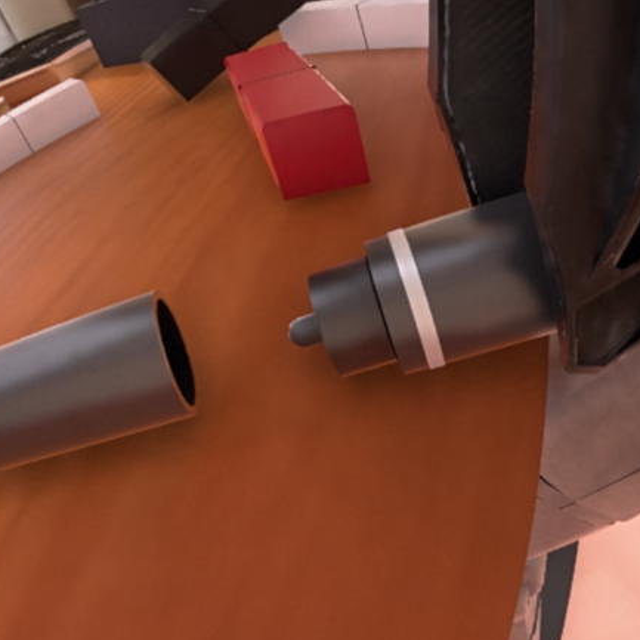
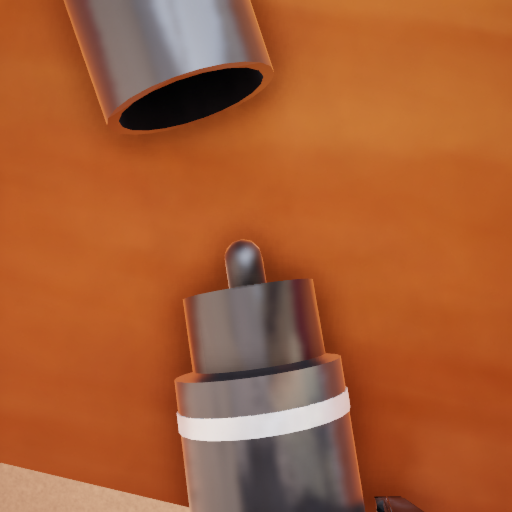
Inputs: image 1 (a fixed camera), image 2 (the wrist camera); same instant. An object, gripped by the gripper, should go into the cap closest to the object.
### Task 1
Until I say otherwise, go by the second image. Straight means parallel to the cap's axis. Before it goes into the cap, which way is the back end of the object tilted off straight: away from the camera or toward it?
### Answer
The back end is tilted 9° toward the camera.

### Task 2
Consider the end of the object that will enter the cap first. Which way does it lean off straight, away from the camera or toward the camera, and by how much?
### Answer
Away from the camera, 9°

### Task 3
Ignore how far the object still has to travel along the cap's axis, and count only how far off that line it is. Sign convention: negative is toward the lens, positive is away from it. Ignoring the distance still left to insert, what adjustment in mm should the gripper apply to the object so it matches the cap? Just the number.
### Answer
-4

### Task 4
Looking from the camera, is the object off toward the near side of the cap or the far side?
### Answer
Far side

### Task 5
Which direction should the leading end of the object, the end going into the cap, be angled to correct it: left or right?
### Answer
left

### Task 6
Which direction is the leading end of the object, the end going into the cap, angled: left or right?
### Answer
right

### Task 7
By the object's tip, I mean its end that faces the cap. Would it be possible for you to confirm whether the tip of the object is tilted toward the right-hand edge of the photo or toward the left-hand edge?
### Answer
It is tilted toward the right-hand edge.
